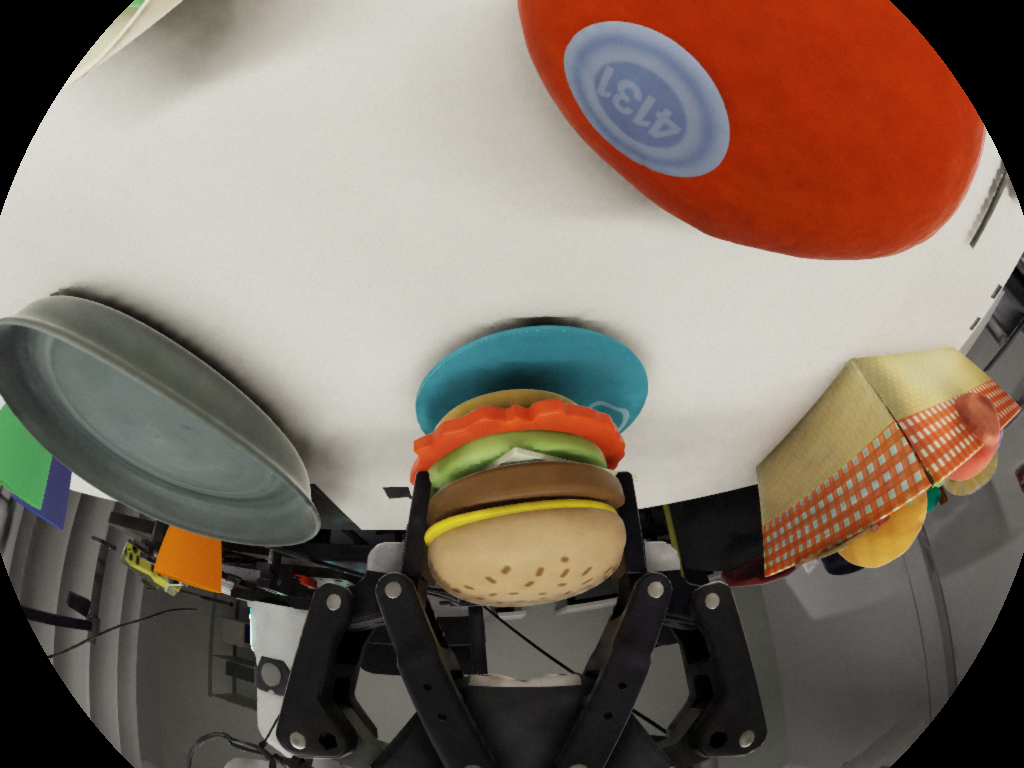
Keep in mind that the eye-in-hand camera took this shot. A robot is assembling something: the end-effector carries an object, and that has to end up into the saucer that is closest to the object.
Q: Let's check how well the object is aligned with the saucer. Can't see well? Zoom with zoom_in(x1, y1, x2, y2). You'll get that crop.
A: zoom_in(250, 300, 660, 710)
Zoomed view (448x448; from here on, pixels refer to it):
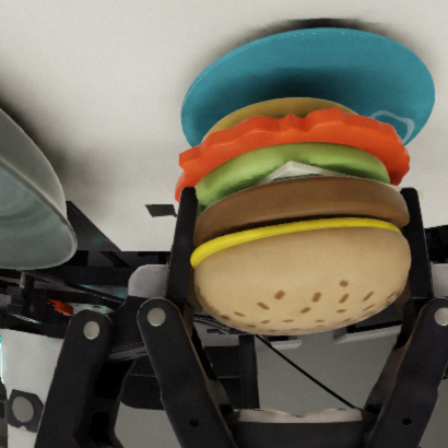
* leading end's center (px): [285, 146]
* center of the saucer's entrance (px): [313, 124]
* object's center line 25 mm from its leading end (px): [293, 209]
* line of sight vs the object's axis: 57 degrees
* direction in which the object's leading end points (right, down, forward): [-0.11, -0.75, 0.65]
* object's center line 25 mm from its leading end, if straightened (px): [291, 210]
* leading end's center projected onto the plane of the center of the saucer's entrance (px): [282, 123]

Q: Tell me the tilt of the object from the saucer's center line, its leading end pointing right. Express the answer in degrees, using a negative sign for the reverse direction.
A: -1

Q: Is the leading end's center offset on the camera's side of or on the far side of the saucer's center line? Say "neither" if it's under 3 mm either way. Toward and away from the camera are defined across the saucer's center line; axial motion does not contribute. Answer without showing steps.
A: camera's side

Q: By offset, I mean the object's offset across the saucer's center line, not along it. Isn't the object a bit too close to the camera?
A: Yes

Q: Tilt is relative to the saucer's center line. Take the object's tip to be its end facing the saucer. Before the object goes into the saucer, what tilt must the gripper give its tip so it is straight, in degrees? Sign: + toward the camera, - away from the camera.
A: +2°
